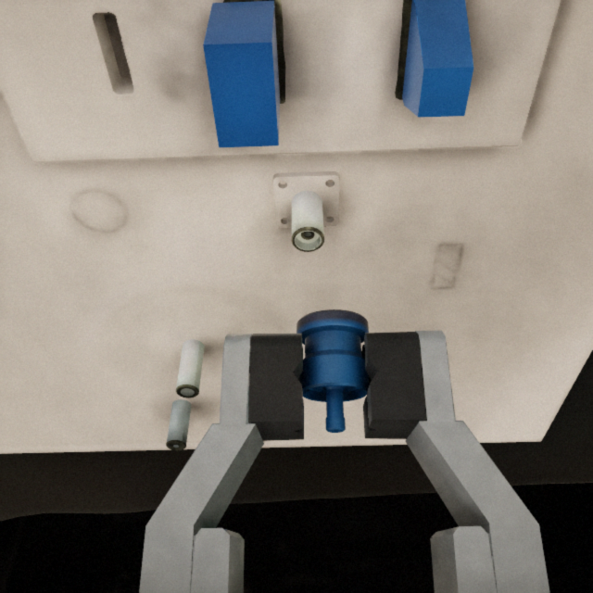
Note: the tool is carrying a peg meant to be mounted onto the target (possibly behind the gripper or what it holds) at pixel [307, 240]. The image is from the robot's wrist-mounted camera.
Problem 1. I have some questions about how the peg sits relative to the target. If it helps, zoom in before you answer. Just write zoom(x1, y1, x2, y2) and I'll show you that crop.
zoom(180, 120, 550, 490)
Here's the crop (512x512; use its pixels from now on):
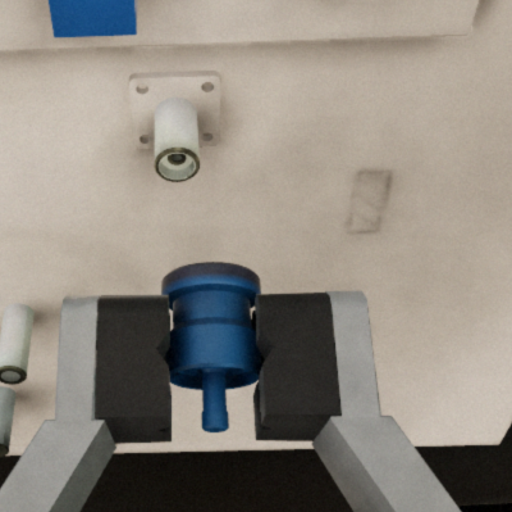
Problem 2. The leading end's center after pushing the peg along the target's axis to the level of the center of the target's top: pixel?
x=201, y=129
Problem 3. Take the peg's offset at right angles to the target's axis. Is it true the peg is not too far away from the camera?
Yes
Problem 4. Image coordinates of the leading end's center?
x=210, y=279
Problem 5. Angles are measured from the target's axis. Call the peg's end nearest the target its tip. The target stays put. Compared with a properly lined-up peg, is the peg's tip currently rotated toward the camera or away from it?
The tip is rotated 18° toward the camera.
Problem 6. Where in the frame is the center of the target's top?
x=177, y=166
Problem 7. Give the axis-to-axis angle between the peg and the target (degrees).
18
